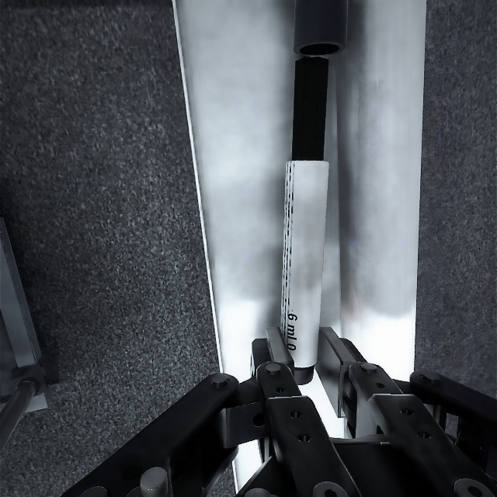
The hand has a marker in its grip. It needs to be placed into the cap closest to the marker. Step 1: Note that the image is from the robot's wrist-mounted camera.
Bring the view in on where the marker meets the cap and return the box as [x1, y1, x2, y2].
[220, 10, 390, 180]
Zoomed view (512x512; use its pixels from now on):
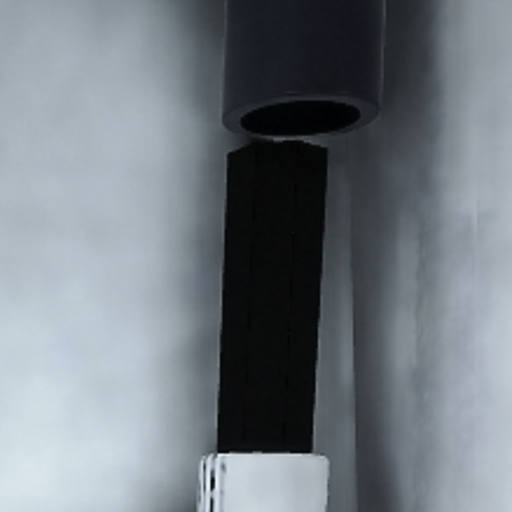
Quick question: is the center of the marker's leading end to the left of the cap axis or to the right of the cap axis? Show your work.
Leading end at x=277, y=158, cap at x=299, y=116
Gap along the axis ≈ 4.1 mm
Pushed straight in, it lands at x=278, y=123
Its miss has a component of 20.8 px to the left
Scale that way ≈ 7.87 px/mm
Offset = 20.8 / 7.87 = 2.6 mm
Answer: left
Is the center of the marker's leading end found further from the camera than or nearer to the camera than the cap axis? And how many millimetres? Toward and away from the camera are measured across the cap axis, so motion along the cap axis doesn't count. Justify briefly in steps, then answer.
Leading end at x=277, y=158, cap at x=299, y=116
Gap along the axis ≈ 4.1 mm
Pushed straight in, it lands at x=278, y=123
Its miss has a component of 5.9 px further from the camera
Scale that way ≈ 2.28 px/mm
Offset = 5.9 / 2.28 = 2.6 mm
Answer: 2.6 mm further
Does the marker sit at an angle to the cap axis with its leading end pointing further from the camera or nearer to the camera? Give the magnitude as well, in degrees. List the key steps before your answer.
If it were straight, the marker would be seen about 77° from end-on
It's seen about 72° from end-on
Its back end leans 77 - 72 = 5° nearer to the camera, so its leading end points further from the camera
Answer: 5° further
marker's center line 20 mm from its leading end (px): x=270, y=317
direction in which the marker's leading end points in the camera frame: [0.02, -0.98, -0.18]
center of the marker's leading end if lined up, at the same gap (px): x=298, y=151
